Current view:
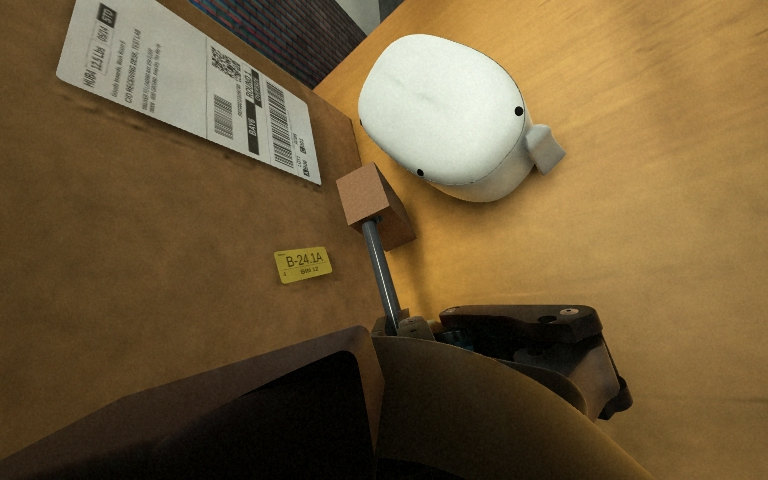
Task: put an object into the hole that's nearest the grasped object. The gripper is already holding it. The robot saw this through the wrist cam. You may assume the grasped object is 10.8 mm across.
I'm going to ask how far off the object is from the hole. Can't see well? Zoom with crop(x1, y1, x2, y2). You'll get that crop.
crop(300, 190, 400, 290)
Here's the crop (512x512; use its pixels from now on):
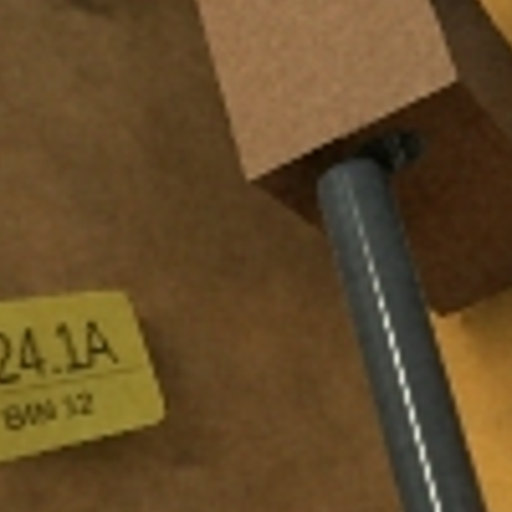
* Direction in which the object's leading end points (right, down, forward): [-0.26, -0.85, 0.46]
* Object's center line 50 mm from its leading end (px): (437, 482)
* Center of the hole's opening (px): (386, 155)
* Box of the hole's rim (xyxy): [348, 133, 423, 176]
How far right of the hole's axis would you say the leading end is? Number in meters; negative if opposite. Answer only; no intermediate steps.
-0.006
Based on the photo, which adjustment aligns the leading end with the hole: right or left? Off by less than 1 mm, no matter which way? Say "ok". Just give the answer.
Right
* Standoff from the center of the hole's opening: 0.003 m
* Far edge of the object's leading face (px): (356, 193)
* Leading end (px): (350, 175)
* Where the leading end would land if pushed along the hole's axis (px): (345, 160)
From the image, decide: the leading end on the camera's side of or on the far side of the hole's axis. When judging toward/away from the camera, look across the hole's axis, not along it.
Camera's side
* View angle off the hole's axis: 62 deg
